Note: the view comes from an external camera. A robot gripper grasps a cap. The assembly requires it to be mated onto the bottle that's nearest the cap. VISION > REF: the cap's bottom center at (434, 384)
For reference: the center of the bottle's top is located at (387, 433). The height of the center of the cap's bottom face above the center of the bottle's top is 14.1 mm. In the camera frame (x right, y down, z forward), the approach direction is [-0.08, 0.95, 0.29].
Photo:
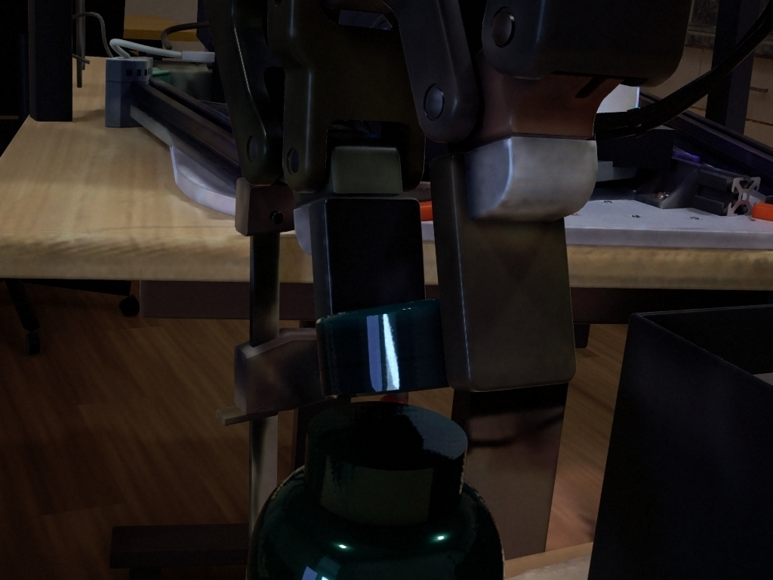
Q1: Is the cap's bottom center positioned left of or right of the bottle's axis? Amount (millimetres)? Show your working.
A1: Bottom at (434, 384), bottle at (387, 433)
Gap along the axis ≈ 14.1 mm
Pushed straight on, it lands at (427, 456)
Its miss has a component of 41.8 px right
Scale that way ≈ 5.42 px/mm
Offset = 41.8 / 5.42 = 7.7 mm
Answer: Right, 7.7 mm

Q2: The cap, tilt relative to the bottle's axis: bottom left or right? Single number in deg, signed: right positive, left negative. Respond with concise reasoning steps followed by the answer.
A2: Bottom at (434, 384)
10 mm back along its center line: (427, 328)
If it were straight, that would be at (439, 331)
The difference has a component of 12.1 px left
At about 5.7 px/mm, that's 12.1 / 5.7 = 2.1 mm
Its rear end leans asin(2.1 / 10) = 12° that way, so its bottom points right
Answer: +12

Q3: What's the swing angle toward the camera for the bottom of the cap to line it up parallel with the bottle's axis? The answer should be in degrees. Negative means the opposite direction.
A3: -20

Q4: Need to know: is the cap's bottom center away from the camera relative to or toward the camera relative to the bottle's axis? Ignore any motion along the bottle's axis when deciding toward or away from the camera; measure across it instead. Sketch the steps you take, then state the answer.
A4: Bottom at (434, 384), bottle at (387, 433)
Gap along the axis ≈ 14.1 mm
Pushed straight on, it lands at (427, 456)
Its miss has a component of 19.3 px toward the camera
Scale that way ≈ 2.34 px/mm
Offset = 19.3 / 2.34 = 8.2 mm
Answer: Toward
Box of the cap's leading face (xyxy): [323, 370, 547, 398]
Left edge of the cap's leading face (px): (323, 397)
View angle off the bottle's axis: 65°
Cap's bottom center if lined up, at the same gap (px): (393, 363)
